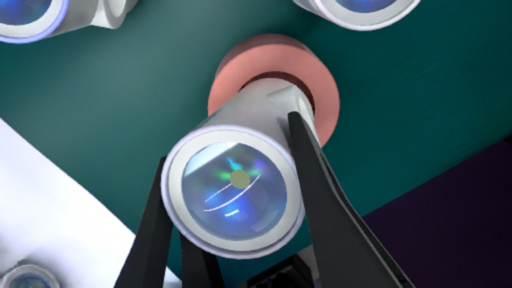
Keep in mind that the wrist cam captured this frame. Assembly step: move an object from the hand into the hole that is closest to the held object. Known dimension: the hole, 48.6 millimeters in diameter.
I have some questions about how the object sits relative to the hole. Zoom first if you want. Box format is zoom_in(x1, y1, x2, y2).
zoom_in(120, 8, 400, 288)
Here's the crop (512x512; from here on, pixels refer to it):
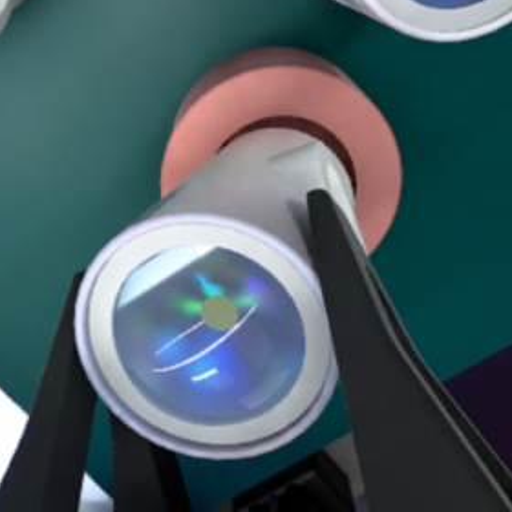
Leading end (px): [277, 203]
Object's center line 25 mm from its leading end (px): [265, 226]
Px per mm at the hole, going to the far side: 2.9
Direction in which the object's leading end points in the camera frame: [0.18, -0.33, 0.93]
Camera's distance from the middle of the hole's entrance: 20.3 cm
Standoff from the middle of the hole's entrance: 6 mm
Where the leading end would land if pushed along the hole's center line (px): [276, 196]

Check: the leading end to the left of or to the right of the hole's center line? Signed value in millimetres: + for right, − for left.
-2

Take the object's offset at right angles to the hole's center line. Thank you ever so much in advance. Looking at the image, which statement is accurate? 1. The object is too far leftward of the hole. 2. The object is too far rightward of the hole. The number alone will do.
1

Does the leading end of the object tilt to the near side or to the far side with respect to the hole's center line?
Far side

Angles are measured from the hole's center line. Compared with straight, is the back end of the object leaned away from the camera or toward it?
Toward the camera

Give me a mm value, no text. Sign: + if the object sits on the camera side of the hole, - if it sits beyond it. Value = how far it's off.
-2

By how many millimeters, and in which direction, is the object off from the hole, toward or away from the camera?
2 mm away from the camera

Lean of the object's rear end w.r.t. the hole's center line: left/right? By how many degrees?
Left, 10.3°

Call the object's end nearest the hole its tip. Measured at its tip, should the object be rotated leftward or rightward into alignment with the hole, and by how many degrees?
Leftward, 10.3°
